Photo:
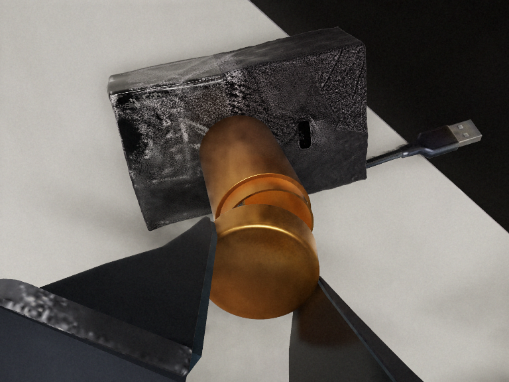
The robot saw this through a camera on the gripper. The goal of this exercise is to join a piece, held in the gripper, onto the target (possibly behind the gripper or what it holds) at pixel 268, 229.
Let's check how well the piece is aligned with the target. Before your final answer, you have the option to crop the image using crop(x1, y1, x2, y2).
crop(130, 110, 360, 340)
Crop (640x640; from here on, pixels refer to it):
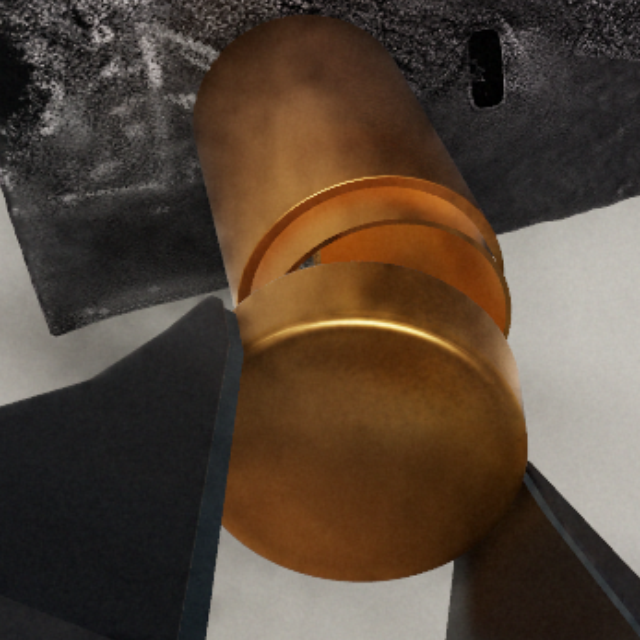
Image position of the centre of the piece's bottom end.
x=359, y=397
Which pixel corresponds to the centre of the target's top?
x=386, y=331
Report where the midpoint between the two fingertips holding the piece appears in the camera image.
x=356, y=398
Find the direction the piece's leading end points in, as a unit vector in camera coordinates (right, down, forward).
[0.03, -0.49, 0.87]
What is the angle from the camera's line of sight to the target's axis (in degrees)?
37 degrees
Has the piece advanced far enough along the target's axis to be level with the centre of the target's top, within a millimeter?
No
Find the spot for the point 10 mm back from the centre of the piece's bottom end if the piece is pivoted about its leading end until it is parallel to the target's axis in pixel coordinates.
x=380, y=458
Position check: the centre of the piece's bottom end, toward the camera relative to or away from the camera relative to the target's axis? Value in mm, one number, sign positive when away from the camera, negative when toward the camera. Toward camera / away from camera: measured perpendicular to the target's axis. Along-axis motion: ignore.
-6.2
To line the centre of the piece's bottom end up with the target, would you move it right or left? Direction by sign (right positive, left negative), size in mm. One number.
5.3
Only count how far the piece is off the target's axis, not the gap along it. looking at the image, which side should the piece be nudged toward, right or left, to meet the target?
right
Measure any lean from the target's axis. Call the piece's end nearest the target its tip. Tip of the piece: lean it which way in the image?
Left
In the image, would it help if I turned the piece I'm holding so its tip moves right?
No
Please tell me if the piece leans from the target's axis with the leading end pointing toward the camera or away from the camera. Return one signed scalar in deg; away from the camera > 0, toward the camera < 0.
5
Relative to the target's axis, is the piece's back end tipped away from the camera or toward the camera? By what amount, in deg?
Toward, 5 degrees
